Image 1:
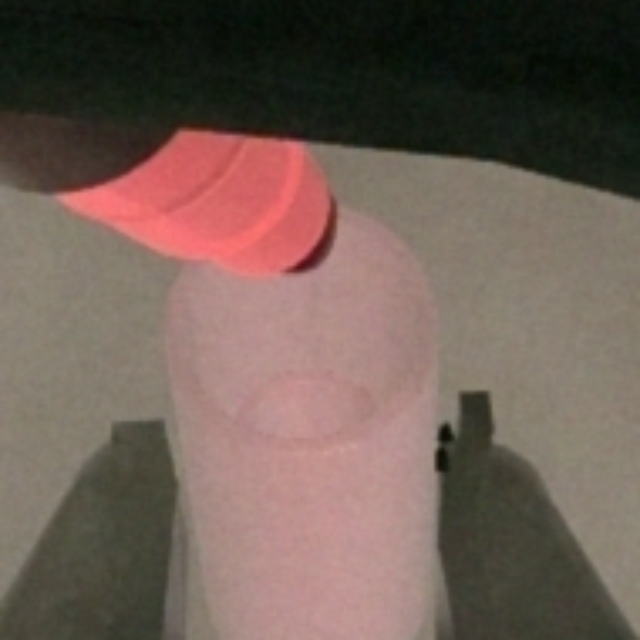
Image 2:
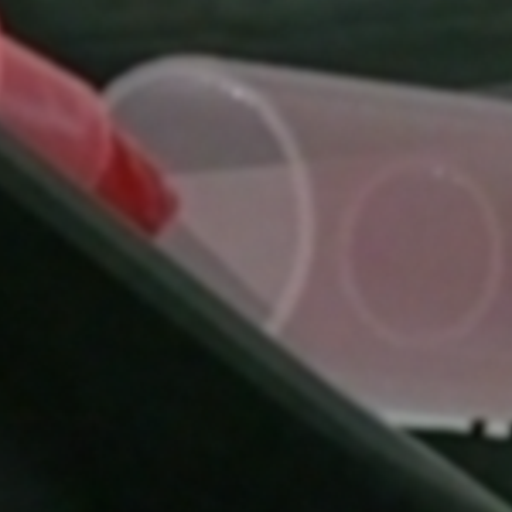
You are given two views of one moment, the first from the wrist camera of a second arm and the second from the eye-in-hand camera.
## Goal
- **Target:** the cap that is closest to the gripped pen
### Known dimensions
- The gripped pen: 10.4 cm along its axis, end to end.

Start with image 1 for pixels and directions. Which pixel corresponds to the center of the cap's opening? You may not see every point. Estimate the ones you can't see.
[301, 324]

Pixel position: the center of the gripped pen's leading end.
[314, 248]

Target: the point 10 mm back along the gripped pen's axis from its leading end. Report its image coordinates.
[238, 182]

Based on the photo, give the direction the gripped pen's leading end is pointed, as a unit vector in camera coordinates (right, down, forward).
[0.30, 0.35, 0.89]

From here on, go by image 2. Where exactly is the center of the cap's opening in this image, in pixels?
[180, 221]

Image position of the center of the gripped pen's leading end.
[165, 226]

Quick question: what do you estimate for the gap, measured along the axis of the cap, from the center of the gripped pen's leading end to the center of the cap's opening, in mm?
3.8 mm

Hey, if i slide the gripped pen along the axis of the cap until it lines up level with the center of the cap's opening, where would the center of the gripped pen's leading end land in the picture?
[227, 233]

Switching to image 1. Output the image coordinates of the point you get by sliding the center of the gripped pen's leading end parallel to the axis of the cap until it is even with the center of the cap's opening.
[316, 282]

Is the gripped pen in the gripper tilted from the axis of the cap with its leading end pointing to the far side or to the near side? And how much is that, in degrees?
far side, 6°

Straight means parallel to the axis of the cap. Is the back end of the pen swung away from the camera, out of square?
No

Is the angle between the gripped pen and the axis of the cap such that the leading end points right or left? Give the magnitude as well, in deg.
right, 17°

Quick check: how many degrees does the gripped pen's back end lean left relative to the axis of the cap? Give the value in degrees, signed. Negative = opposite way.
17

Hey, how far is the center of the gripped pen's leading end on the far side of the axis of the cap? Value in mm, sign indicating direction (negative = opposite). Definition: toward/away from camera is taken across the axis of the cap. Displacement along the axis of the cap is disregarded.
2.1

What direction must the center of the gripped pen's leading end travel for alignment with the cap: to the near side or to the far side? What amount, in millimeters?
near side, 2.1 mm

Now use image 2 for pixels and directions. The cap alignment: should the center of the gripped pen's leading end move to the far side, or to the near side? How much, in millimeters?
far side, 2.2 mm

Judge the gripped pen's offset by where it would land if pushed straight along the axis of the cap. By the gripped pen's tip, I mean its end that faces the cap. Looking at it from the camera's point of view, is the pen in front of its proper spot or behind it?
front
